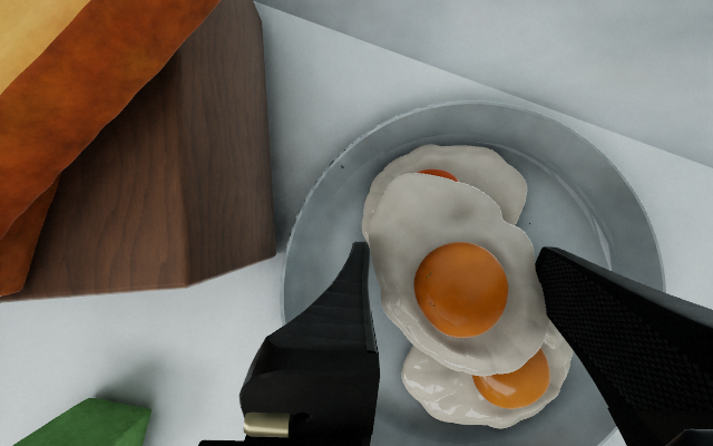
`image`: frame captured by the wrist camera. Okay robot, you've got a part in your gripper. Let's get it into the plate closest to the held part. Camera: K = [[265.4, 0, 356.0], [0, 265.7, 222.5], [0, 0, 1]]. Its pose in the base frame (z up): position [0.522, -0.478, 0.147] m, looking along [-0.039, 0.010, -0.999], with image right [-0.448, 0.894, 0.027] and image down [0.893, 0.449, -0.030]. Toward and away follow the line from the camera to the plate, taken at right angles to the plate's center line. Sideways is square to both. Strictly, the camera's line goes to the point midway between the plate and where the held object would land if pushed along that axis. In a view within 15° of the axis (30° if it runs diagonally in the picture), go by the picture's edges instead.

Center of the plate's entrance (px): (477, 293)
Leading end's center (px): (455, 270)
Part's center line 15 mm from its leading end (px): (471, 272)
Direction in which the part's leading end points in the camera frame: [-0.05, 0.13, 0.99]
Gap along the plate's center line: 5 mm
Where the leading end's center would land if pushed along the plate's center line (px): (450, 269)
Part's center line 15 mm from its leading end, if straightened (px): (470, 276)
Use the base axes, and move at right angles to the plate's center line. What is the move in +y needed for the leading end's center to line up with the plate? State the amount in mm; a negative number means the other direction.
16
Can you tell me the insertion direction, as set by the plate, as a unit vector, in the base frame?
[0.00, 0.00, -1.00]
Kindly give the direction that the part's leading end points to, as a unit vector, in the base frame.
[0.10, 0.03, -0.99]
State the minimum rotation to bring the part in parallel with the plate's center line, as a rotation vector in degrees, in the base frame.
[-1, 6, 0]
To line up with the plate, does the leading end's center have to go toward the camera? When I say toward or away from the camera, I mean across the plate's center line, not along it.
No
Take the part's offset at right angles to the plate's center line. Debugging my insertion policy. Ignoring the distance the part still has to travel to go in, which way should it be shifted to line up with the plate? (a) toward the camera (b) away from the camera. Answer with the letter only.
b
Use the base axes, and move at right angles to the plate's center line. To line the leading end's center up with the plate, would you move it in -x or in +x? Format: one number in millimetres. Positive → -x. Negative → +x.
-5
